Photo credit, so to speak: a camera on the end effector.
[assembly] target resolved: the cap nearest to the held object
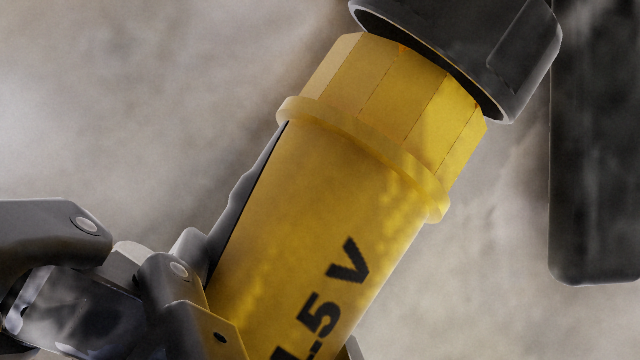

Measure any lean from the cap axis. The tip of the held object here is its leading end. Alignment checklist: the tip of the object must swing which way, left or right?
right
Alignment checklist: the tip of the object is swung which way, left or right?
left
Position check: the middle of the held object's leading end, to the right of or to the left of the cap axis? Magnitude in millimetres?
0.2 mm left
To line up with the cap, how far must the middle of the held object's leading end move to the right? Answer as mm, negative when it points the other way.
+0.2
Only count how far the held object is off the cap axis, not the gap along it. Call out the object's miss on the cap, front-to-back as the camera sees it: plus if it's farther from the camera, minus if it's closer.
+3.8 mm
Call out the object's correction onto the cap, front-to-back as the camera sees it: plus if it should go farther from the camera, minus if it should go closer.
-3.8 mm
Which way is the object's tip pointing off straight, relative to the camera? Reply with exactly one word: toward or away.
away
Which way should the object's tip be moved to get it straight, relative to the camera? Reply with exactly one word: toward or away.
toward
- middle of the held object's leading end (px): (409, 88)
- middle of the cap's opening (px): (427, 65)
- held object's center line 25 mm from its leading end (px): (358, 166)
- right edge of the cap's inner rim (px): (502, 120)
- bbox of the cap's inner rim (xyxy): [354, 8, 504, 120]
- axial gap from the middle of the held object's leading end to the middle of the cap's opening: 7.1 mm
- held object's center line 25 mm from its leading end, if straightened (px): (352, 165)
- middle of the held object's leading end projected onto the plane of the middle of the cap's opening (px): (425, 67)
